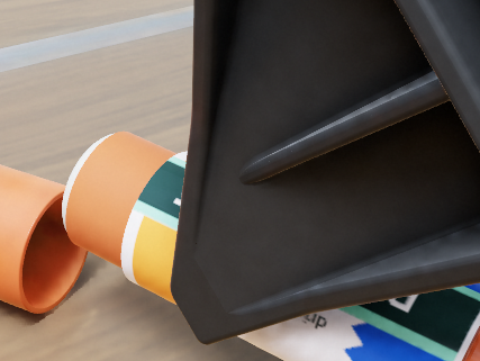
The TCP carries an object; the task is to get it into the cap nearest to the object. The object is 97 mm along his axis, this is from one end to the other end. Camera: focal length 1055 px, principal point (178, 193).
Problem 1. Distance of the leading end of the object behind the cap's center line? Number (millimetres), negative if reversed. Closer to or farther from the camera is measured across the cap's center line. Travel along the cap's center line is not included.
-8.2
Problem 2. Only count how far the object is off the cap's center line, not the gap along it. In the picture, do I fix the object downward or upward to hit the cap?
Fix it downward in the picture.
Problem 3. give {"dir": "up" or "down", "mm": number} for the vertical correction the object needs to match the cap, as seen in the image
{"dir": "down", "mm": 15.3}
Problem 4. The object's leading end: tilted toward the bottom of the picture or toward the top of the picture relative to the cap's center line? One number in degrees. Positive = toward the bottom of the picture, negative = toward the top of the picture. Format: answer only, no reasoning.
-7
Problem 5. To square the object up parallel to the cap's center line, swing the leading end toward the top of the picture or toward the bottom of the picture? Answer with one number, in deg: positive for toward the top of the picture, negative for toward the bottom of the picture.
-7
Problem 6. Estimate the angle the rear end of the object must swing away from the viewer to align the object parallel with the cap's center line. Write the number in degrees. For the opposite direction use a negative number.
+1
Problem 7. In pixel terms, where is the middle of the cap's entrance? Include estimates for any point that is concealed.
(57, 251)
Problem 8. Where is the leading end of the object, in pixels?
(95, 184)
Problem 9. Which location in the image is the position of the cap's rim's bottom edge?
(37, 308)
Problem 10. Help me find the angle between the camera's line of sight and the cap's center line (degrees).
61
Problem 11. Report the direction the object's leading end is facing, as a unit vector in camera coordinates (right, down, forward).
[-0.82, -0.38, 0.42]
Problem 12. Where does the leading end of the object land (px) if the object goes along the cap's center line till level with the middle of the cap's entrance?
(63, 174)
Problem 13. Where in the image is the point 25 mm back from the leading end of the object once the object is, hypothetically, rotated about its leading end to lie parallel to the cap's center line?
(205, 220)
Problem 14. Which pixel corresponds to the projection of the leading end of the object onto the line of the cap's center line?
(88, 262)
